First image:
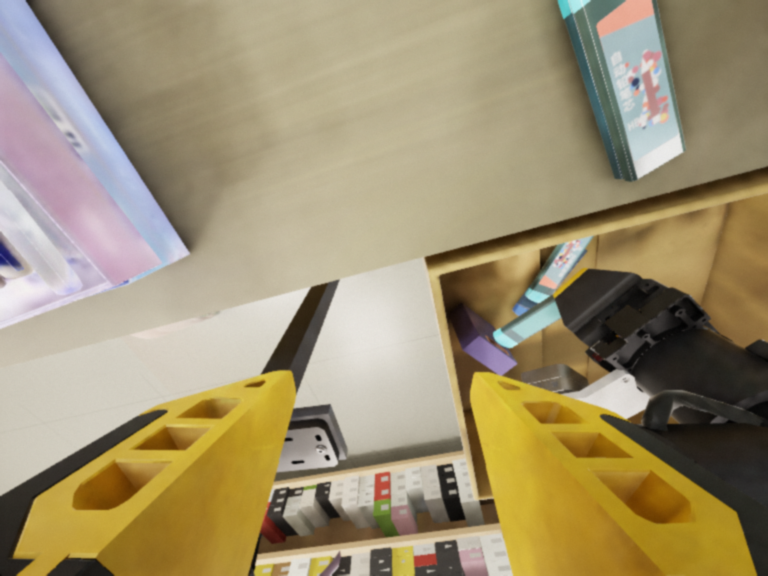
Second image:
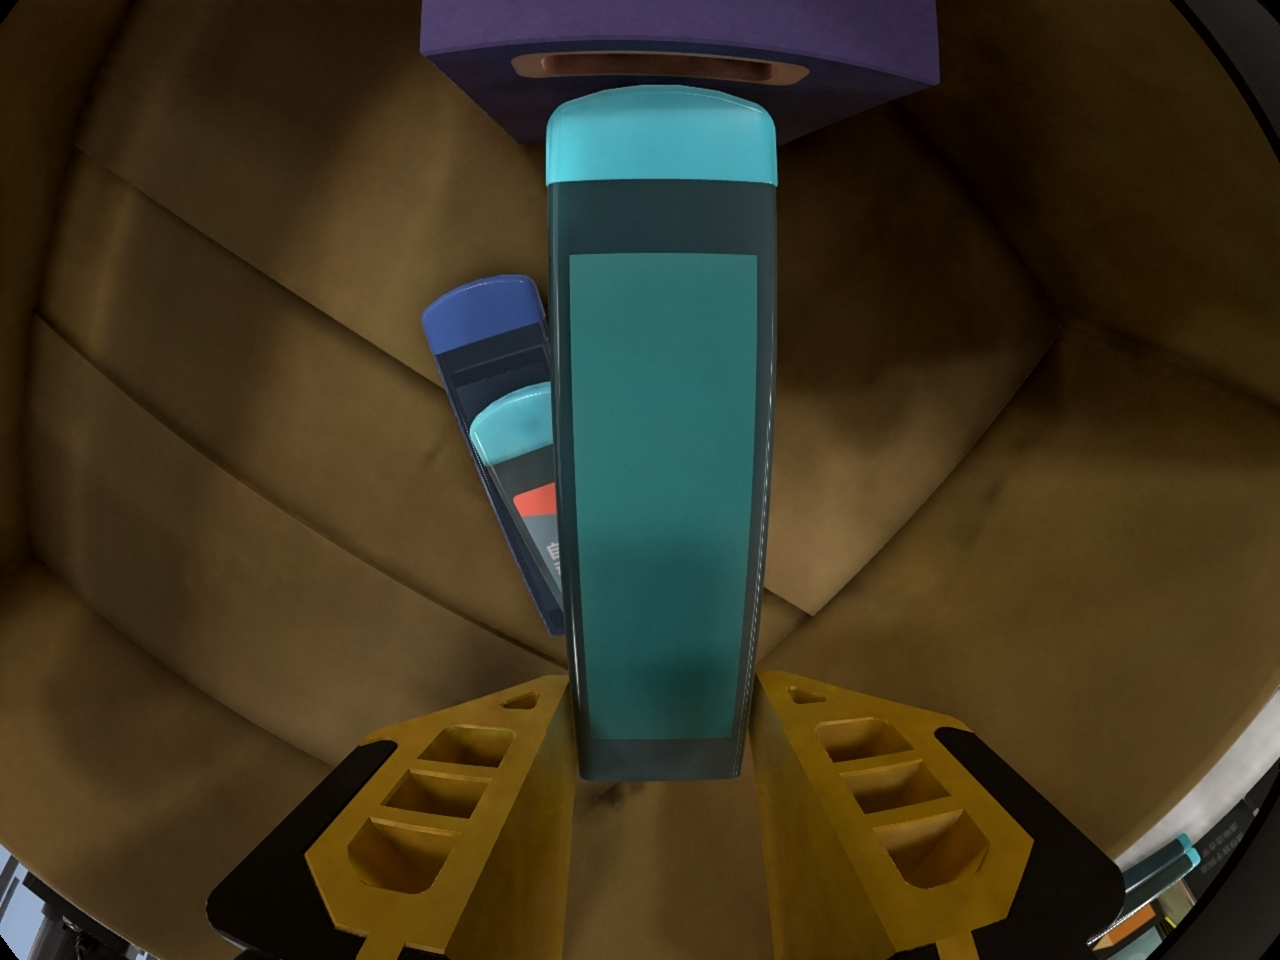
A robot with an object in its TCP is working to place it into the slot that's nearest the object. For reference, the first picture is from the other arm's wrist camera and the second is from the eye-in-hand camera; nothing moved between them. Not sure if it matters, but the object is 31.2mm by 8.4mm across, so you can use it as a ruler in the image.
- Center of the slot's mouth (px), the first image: [497, 345]
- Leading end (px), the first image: [499, 342]
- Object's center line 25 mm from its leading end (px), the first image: [516, 331]
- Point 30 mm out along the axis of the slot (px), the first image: [517, 329]
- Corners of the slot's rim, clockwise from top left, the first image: [487, 336], [504, 349], [508, 354], [489, 341]
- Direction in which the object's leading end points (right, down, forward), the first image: [-0.60, 0.61, 0.51]
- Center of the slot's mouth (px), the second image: [661, 64]
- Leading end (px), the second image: [660, 92]
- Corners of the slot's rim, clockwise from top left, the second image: [538, 56], [786, 65], [766, 82], [546, 75]
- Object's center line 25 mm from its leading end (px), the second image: [662, 257]
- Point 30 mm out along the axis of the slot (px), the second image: [660, 269]
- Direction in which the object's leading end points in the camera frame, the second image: [-0.01, -0.96, -0.27]
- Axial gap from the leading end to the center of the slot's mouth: 4 mm
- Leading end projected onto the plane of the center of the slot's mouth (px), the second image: [660, 69]
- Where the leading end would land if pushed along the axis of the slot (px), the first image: [496, 344]
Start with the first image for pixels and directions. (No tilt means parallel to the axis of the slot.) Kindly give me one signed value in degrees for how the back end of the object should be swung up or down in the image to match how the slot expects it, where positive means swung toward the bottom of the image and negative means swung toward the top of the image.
-6.9°
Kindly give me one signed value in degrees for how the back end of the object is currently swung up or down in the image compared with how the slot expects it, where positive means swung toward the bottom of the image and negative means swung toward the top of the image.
+6.9°
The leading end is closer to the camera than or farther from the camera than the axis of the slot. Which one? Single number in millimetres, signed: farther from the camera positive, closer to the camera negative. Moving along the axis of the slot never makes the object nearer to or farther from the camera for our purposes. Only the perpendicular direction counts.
2
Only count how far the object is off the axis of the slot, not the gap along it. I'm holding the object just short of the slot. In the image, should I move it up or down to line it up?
down
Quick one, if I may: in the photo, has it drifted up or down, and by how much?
Up, 2 mm
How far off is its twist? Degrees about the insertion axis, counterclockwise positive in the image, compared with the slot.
+3.9
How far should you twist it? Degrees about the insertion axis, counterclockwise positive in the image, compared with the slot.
-3.9
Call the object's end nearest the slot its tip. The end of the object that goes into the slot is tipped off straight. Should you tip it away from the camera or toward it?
toward
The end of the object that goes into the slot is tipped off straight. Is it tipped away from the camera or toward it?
away
